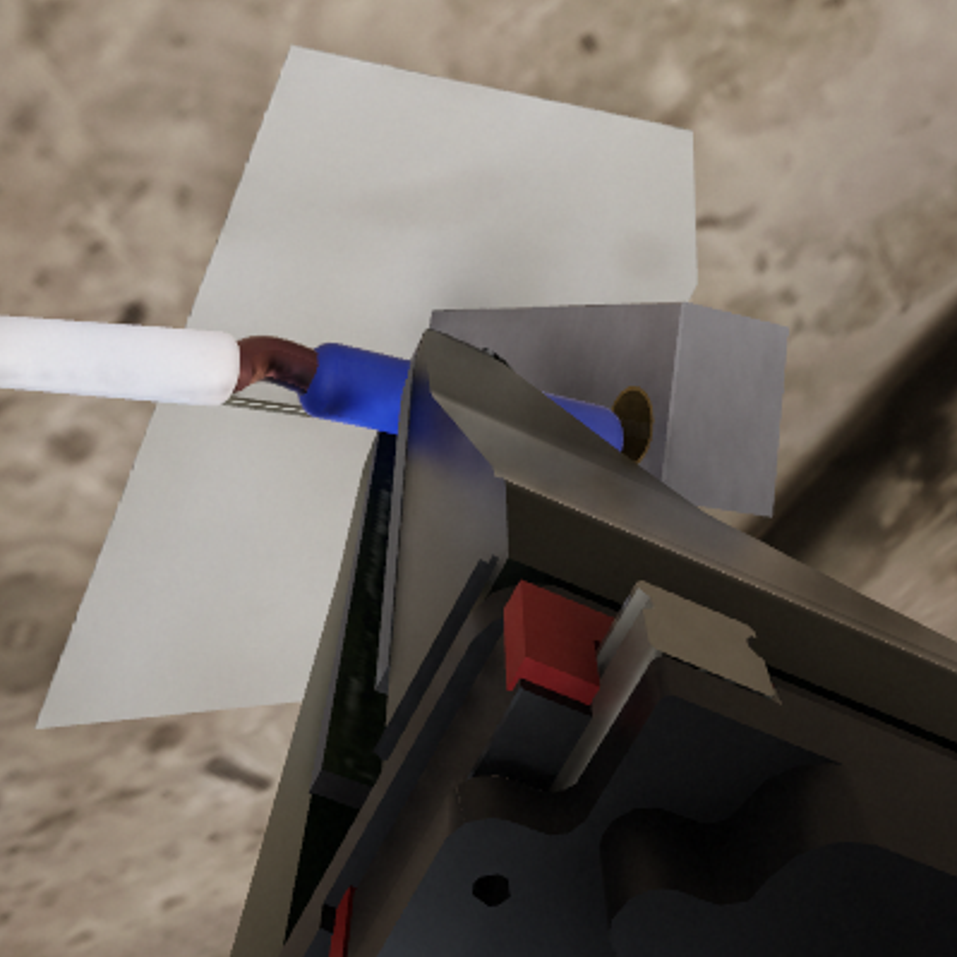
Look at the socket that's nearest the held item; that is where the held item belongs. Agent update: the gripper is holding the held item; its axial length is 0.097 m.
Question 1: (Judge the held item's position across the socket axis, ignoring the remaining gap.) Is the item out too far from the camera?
No
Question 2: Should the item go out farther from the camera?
Yes
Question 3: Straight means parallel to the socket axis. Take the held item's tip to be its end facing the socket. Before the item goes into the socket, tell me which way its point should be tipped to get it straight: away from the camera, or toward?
Toward
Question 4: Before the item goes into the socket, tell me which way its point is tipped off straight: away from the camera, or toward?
Away
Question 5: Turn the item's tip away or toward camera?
toward
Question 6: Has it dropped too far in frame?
Yes
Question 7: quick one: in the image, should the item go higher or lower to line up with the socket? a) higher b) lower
a
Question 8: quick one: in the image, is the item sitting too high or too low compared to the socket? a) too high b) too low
b
